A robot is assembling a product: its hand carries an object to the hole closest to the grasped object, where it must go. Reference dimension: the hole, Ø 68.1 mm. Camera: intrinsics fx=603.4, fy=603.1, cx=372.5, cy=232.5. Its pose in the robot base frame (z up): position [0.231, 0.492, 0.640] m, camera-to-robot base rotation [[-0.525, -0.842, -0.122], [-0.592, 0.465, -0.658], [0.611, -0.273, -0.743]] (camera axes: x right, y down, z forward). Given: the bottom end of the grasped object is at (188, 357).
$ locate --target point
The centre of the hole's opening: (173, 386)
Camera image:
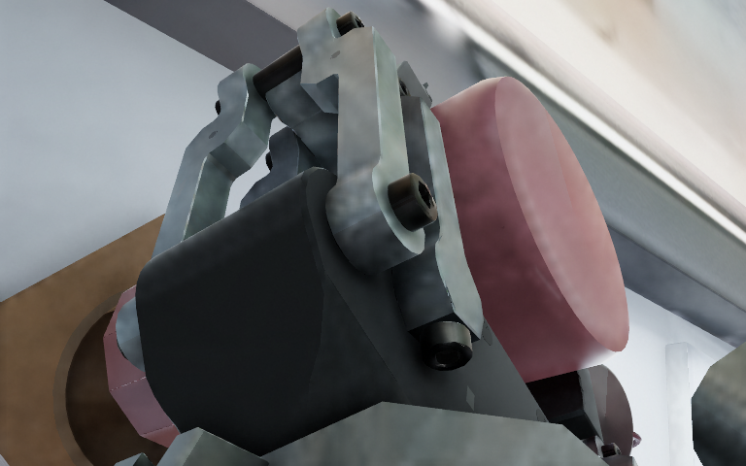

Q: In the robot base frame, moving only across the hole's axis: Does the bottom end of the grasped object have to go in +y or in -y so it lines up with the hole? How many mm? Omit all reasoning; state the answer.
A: +y, 4.1 mm
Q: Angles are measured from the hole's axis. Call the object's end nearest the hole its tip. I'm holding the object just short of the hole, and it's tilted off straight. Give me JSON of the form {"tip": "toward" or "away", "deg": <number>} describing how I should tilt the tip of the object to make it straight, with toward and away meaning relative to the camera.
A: {"tip": "away", "deg": 17}
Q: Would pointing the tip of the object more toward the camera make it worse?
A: Yes
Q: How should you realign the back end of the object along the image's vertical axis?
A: Tilt it down
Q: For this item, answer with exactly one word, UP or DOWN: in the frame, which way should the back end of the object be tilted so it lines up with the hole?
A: DOWN
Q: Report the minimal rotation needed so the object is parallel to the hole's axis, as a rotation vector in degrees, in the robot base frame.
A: [-17, 3, 0]
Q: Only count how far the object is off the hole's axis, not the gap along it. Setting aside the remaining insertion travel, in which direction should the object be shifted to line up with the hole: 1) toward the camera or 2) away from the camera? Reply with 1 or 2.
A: 1
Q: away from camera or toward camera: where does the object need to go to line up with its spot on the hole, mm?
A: toward camera, 1.2 mm
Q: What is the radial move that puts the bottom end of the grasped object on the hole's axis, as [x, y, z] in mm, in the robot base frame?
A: [-6.9, 4.1, 0.0]
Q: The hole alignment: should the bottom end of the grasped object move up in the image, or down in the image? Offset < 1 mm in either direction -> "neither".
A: Down
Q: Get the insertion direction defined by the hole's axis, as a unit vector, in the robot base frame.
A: [0.00, 0.00, -1.00]
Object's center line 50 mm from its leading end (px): (298, 314)
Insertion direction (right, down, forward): [-0.61, 0.27, 0.74]
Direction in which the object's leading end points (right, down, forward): [-0.79, 0.35, 0.51]
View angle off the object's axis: 40°
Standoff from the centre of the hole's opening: 15.6 mm
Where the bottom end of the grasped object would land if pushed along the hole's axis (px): (171, 362)
